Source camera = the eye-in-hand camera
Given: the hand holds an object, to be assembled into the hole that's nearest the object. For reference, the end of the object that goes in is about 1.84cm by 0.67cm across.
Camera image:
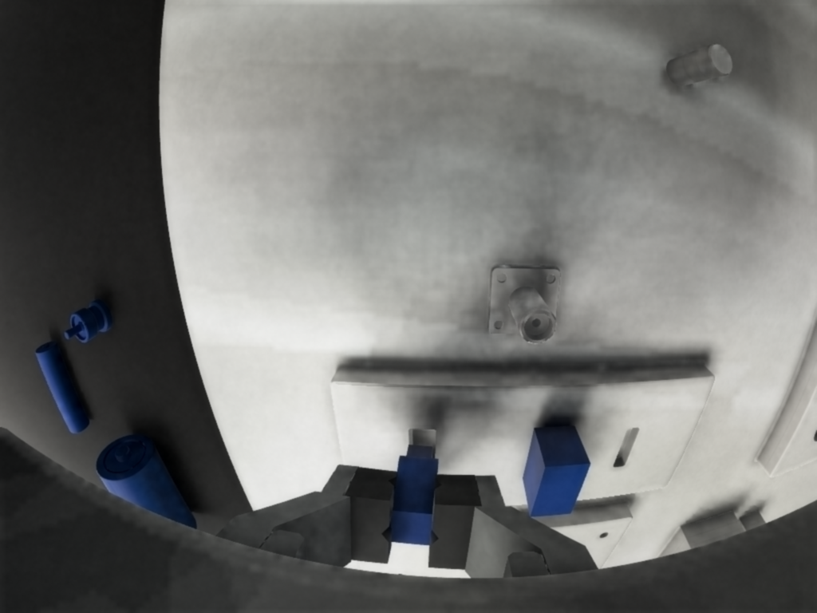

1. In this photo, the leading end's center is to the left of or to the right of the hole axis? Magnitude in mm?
0.7 mm left

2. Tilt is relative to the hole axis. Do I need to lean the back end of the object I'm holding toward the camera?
No.

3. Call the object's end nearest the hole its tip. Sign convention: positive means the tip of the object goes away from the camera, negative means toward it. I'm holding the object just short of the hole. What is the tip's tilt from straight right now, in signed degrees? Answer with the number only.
16

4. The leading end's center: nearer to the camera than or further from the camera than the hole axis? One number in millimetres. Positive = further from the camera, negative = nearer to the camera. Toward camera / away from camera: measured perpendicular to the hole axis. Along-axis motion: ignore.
2.5

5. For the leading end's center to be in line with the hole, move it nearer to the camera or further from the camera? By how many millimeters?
2.5 mm nearer

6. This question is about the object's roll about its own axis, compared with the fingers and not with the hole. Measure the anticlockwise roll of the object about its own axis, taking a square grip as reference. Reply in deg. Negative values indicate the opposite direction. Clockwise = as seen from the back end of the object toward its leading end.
-1

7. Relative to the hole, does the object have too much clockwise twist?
Yes.

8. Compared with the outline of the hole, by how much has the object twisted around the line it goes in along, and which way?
Clockwise, 4°.

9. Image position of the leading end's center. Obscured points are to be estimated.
(418, 473)

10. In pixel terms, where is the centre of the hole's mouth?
(422, 454)

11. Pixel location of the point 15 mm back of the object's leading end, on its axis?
(414, 503)

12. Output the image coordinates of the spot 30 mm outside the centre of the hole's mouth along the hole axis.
(414, 539)

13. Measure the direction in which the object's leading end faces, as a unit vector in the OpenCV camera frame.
[0.08, -0.09, 0.99]

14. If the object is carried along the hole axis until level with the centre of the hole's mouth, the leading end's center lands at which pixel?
(419, 460)

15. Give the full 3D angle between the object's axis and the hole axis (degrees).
16
